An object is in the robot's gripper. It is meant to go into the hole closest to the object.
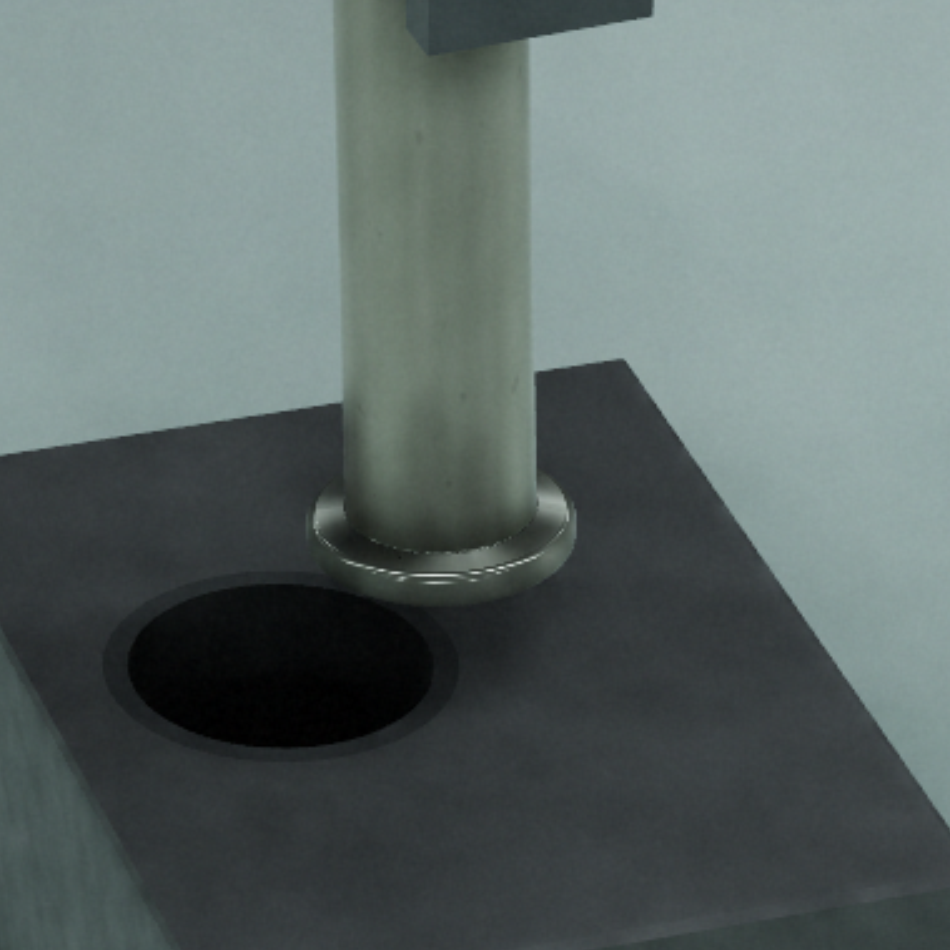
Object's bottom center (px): [441, 543]
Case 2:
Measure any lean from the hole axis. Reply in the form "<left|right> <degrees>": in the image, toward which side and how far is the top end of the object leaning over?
left 2.3
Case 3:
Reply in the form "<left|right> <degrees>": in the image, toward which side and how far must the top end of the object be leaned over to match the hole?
right 2.3
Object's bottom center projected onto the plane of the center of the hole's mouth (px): [438, 642]
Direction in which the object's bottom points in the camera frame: [0.03, 0.85, 0.53]
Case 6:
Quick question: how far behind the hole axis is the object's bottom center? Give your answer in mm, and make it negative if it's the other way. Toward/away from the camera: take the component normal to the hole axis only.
3
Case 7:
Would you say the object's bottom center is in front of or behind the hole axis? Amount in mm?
Behind, 3 mm
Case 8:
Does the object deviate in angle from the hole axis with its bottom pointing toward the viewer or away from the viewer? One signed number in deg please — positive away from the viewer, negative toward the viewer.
-1.7
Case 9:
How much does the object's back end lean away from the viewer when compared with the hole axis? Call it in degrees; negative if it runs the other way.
1.7
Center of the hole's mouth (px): [280, 665]
